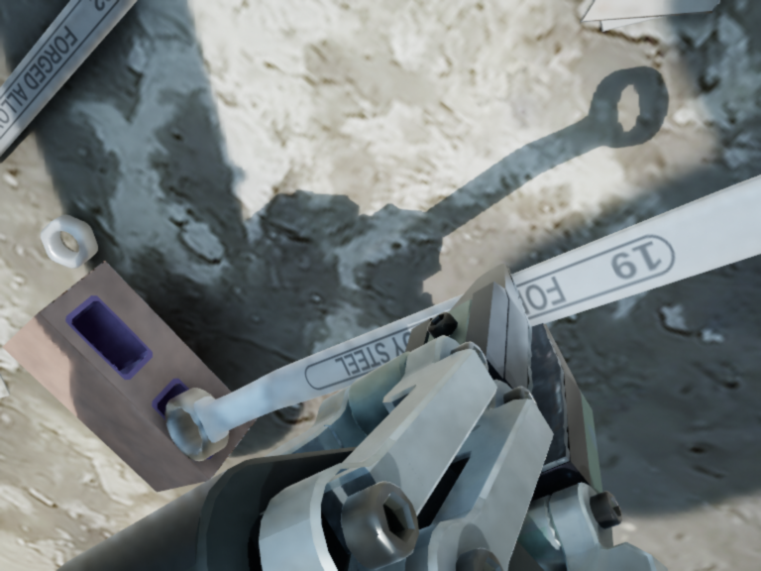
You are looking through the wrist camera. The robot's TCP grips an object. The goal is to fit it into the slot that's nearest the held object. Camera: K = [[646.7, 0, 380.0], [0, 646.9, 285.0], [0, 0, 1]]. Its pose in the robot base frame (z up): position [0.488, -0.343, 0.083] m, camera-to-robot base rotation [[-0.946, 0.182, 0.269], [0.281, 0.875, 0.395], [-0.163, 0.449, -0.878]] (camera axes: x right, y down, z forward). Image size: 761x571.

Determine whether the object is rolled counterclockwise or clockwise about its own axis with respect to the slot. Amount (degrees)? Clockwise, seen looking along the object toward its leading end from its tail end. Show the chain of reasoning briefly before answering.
Across its leading end, its midline runs from [174, 415] to [188, 443]
Matched to the slot, that would run from [170, 418] to [191, 439]
So it's rolled about 20° clockwise
Answer: clockwise, 20°
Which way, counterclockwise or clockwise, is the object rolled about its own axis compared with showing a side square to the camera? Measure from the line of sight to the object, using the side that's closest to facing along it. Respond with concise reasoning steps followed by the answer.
Across its leading end, its midline runs from [174, 415] to [188, 443]
Square to the camera, that would run from [176, 414] to [185, 444]
So it's rolled about 9° counterclockwise
Answer: counterclockwise
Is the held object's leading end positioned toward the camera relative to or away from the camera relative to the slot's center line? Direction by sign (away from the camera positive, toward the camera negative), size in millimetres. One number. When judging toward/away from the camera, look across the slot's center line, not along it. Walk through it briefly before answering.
Leading end at [181, 429], slot at [191, 418]
Gap along the axis ≈ 0.6 mm
Pushed straight in, it lands at [180, 429]
Its miss has a component of 14.2 px toward the camera
Scale that way ≈ 2.42 px/mm
Offset = 14.2 / 2.42 = 5.9 mm
Answer: -5.9
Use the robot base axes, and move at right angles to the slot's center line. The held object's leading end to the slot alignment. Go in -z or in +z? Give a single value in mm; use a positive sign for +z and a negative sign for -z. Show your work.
Move down in the image ≈ -2.5 mm, along [-0.18, 0.87, 0.45]
Move away from the camera ≈ 5.9 mm, along [-0.47, 0.33, -0.82]
z: -2.5 × 0.45 + 5.9 × -0.82 = -6.0 mm
Answer: -6.0
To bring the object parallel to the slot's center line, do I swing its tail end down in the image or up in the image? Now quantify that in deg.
0°
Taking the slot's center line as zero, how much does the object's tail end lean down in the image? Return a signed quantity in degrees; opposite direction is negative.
0
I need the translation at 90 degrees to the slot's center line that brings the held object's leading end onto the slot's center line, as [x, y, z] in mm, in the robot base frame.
[-2.3, -0.3, -5.9]
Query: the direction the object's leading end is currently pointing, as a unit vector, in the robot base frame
[0.87, 0.35, -0.35]
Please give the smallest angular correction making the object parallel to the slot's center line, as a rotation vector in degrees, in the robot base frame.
[0, 0, 0]
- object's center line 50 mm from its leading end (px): [249, 405]
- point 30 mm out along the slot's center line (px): [230, 404]
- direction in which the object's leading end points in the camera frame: [-0.66, 0.31, 0.68]
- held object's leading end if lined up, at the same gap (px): [192, 418]
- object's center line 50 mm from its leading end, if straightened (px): [248, 405]
